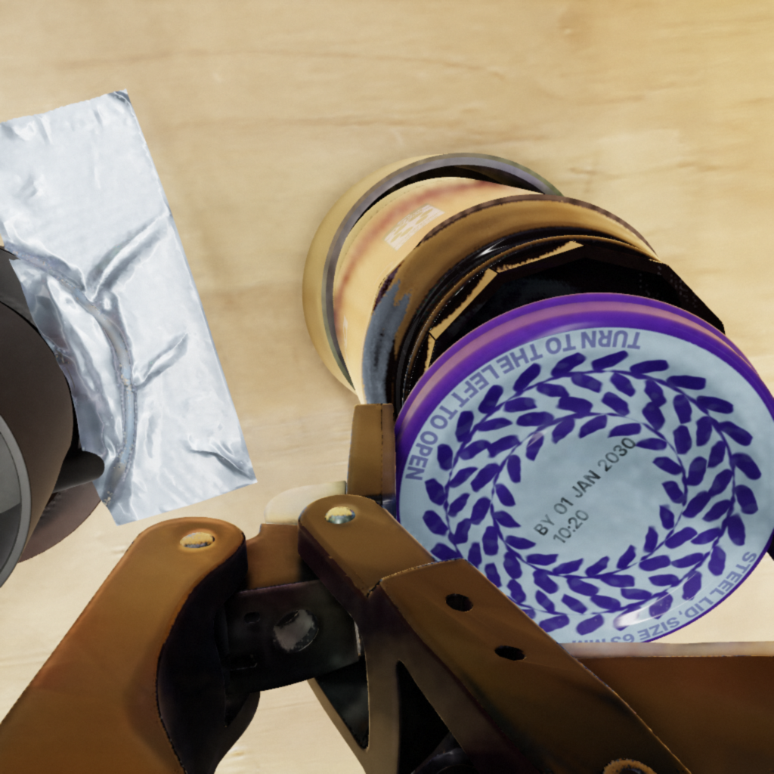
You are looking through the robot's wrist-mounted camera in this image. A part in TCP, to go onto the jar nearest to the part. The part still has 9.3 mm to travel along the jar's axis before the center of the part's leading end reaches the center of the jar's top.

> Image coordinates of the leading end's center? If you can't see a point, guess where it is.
(579, 474)
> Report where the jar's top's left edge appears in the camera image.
(414, 420)
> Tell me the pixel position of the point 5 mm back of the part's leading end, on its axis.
(584, 490)
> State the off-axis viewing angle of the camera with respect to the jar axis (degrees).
26
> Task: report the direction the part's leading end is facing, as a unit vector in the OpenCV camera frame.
[0.00, -0.44, 0.90]
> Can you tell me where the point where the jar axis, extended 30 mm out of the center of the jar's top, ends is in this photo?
(647, 473)
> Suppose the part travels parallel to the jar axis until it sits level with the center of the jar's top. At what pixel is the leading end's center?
(561, 455)
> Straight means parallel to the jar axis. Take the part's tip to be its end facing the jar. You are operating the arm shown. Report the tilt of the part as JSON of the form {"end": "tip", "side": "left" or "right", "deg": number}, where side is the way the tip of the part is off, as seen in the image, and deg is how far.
{"end": "tip", "side": "right", "deg": 7}
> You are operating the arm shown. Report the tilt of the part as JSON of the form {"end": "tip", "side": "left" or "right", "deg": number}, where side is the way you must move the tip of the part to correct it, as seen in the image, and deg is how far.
{"end": "tip", "side": "left", "deg": 7}
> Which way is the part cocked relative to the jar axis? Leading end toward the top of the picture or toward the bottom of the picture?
up
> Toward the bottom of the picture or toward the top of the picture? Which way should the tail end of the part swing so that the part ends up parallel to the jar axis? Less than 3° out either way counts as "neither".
up
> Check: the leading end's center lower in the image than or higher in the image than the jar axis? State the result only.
lower
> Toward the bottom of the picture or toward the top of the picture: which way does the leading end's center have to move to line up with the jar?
up
